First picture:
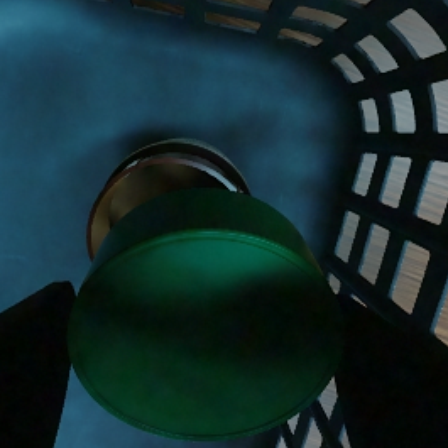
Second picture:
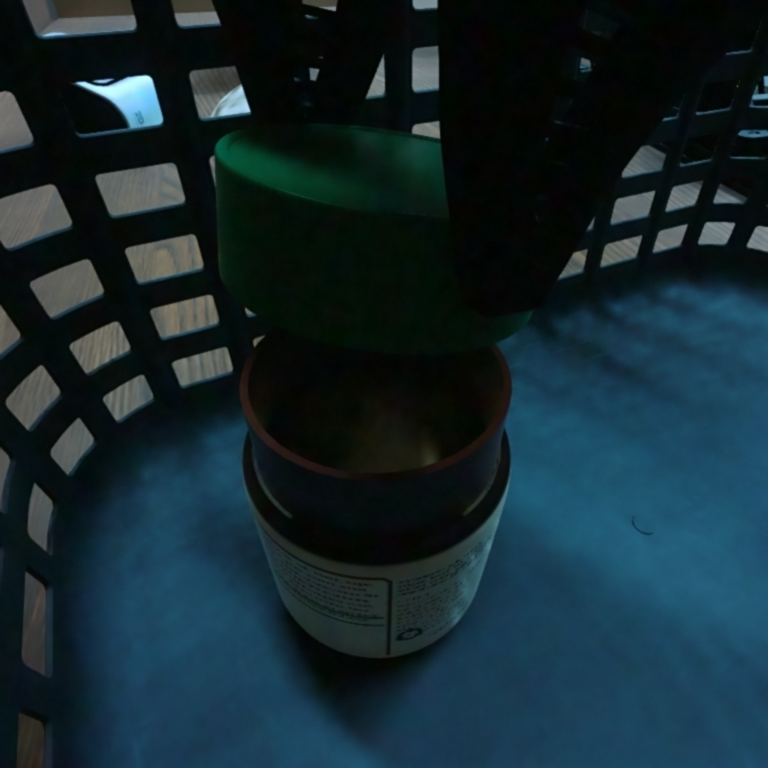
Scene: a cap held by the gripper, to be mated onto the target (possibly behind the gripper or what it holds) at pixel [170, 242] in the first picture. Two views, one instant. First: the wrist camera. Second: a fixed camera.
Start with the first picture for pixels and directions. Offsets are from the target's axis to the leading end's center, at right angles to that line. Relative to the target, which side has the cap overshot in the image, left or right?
Right
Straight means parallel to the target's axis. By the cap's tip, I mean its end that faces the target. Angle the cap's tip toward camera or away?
away
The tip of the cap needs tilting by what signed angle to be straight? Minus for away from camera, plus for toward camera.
-9.9°
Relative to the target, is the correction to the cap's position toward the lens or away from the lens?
Toward the lens
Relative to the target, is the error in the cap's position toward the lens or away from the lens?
Away from the lens
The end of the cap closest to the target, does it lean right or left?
It leans left.
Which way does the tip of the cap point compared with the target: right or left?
Left
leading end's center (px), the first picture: [203, 290]
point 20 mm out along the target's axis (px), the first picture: [162, 266]
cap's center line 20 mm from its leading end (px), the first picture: [205, 342]
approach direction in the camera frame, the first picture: [0.03, -0.19, 0.98]
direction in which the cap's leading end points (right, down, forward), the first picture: [0.00, -0.36, 0.93]
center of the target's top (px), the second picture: [376, 370]
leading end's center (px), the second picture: [380, 271]
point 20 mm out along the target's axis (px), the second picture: [375, 293]
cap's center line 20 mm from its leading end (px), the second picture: [392, 176]
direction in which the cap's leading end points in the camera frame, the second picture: [-0.13, 0.80, 0.58]
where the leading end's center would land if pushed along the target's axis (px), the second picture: [380, 329]
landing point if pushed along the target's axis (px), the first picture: [203, 268]
